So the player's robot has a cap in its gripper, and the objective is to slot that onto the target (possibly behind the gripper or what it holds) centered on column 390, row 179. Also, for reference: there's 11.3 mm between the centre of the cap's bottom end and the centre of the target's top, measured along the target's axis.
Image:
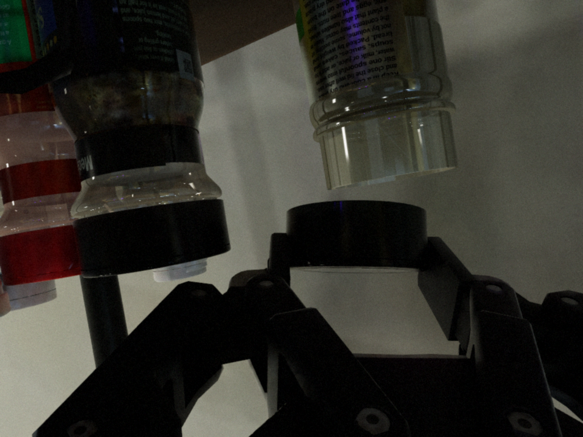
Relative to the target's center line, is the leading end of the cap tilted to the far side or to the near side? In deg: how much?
12° to the far side
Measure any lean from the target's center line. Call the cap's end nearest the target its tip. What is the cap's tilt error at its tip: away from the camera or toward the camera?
The tip is off by 12° away from the camera.
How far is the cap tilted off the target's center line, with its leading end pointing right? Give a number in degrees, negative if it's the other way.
8
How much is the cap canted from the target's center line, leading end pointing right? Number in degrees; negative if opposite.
8
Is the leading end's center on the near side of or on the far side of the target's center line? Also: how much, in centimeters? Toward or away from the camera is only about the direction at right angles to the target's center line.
Hard to tell from this view: probably between 2.40 cm to the near side and 0.30 cm to the far side. A closer look or another angle would help.
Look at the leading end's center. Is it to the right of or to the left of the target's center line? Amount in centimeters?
1.59 cm left
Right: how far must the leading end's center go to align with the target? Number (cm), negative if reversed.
1.59
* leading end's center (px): [354, 214]
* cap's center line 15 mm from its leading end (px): [354, 252]
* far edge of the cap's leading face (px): [357, 224]
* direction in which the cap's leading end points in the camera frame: [0.02, -0.99, 0.16]
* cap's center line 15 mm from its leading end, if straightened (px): [360, 251]
